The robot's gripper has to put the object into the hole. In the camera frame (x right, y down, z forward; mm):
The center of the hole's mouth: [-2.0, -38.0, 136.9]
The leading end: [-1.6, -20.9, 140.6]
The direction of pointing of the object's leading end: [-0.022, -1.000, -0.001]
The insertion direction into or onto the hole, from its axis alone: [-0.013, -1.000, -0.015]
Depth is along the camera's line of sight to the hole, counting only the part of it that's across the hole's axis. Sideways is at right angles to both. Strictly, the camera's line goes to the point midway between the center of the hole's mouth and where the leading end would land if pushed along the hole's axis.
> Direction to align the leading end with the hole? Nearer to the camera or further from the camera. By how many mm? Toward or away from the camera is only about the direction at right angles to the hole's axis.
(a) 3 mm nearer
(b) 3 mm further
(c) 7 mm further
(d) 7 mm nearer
a
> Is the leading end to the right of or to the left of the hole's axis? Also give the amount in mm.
0 mm
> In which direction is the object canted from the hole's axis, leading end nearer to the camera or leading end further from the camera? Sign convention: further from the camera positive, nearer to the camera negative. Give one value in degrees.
1
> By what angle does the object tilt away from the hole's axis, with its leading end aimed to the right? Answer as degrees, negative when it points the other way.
0
